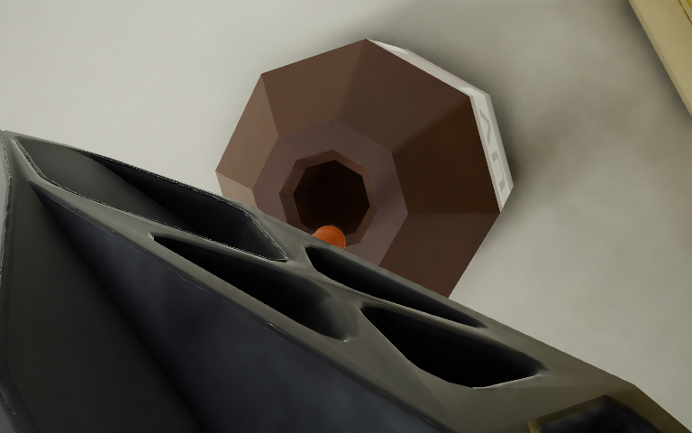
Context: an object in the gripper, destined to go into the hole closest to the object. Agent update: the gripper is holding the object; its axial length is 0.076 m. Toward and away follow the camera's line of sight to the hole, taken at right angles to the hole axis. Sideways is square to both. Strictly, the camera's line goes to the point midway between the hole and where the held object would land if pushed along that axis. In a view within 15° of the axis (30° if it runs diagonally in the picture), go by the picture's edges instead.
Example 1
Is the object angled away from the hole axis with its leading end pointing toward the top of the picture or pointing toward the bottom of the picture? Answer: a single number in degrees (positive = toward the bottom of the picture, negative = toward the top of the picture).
0.3
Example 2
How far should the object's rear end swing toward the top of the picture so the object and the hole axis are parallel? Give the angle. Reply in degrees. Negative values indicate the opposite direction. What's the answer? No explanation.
-0.3
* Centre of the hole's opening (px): (327, 201)
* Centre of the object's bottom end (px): (333, 239)
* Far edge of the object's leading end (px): (321, 246)
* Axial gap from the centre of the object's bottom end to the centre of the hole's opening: 5 mm
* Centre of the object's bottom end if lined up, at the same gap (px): (317, 206)
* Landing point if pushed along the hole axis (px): (343, 232)
